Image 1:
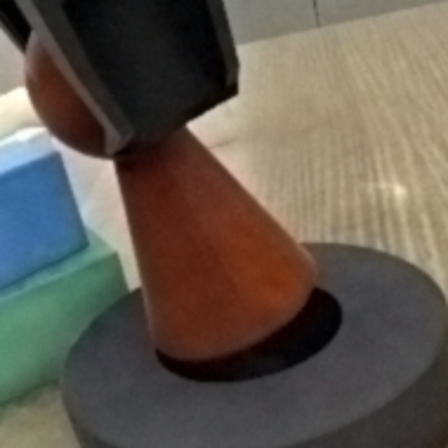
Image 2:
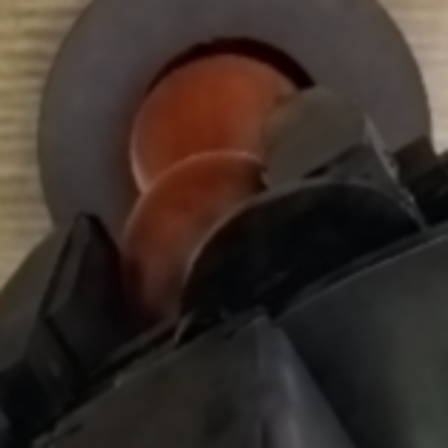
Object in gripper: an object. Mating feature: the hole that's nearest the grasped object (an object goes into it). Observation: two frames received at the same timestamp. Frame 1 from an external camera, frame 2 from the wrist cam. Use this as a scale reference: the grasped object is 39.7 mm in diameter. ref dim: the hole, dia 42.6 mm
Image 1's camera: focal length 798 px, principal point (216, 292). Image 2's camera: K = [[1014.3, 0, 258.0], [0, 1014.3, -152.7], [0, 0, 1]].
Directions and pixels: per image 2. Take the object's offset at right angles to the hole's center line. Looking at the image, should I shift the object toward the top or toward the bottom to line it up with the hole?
Shift it toward the top of the image.

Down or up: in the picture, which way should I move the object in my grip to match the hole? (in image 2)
up

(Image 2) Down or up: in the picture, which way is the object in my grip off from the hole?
down

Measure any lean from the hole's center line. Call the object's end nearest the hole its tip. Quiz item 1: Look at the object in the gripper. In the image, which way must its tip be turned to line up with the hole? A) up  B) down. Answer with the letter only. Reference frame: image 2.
B

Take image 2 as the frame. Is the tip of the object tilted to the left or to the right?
The tip is tilted to the left.
